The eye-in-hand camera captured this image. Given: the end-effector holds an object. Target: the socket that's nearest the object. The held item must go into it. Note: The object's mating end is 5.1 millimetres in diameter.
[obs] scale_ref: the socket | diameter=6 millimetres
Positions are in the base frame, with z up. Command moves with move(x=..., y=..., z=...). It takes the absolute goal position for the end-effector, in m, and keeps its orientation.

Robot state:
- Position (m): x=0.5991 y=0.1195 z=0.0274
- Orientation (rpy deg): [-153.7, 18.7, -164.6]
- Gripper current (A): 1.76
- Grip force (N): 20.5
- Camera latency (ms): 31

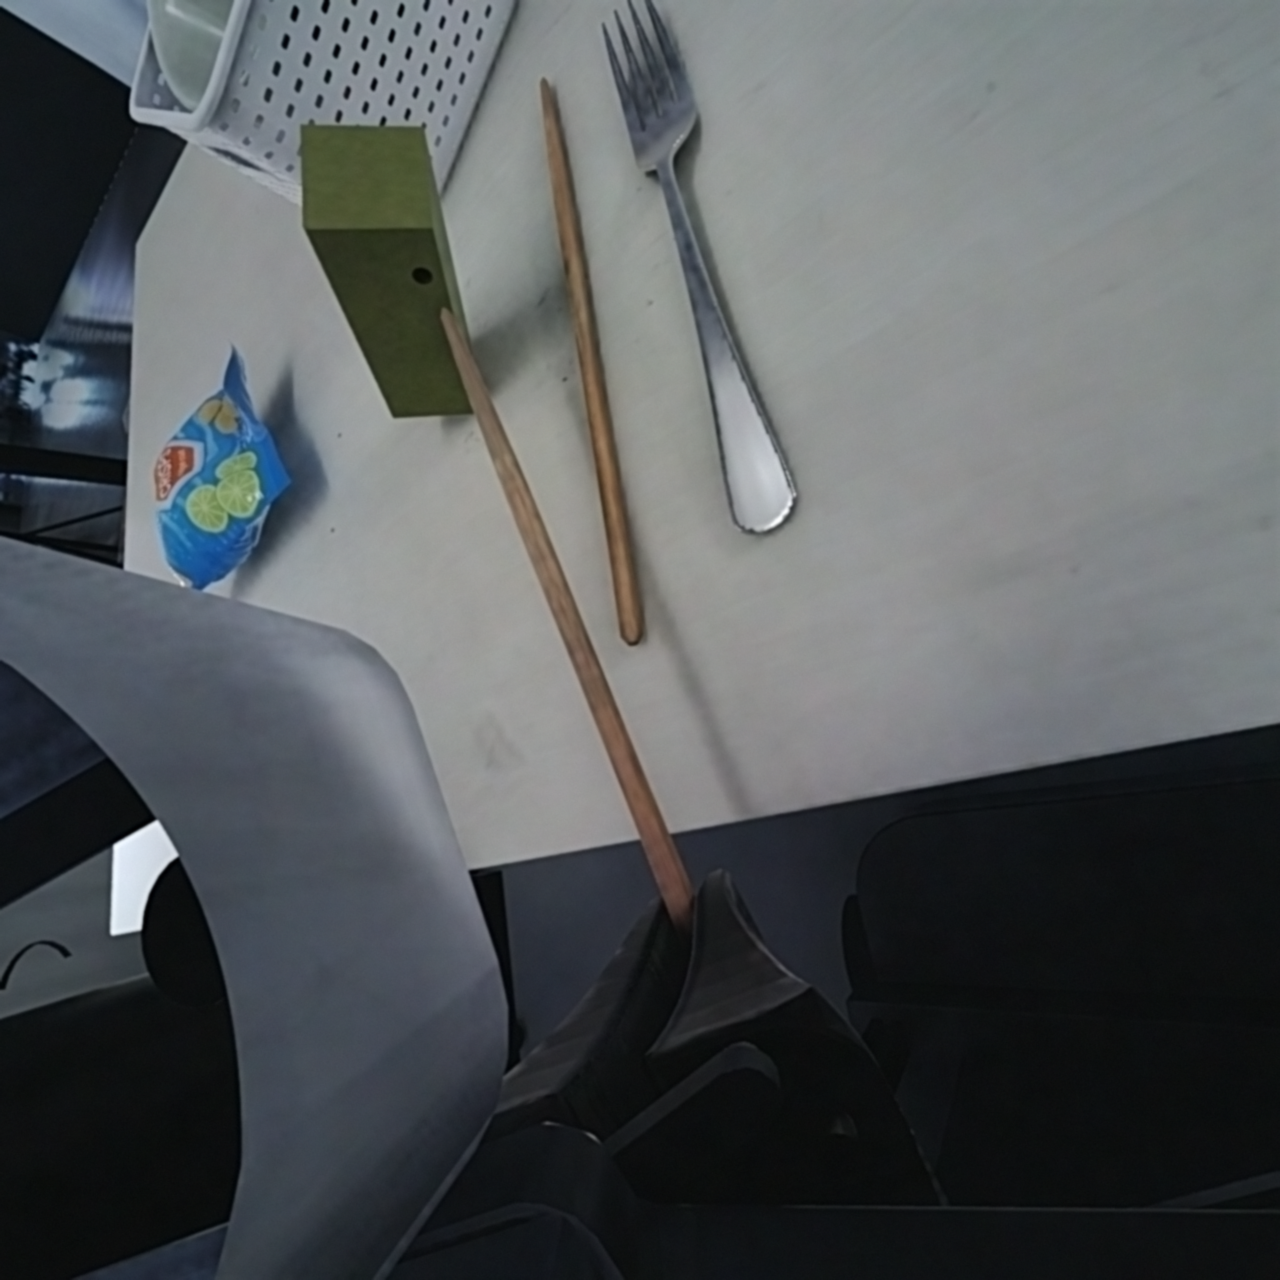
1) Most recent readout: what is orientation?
[-153.7, 18.7, -164.6]

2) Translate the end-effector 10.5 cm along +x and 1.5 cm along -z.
move(x=0.7041, y=0.1195, z=0.0124)
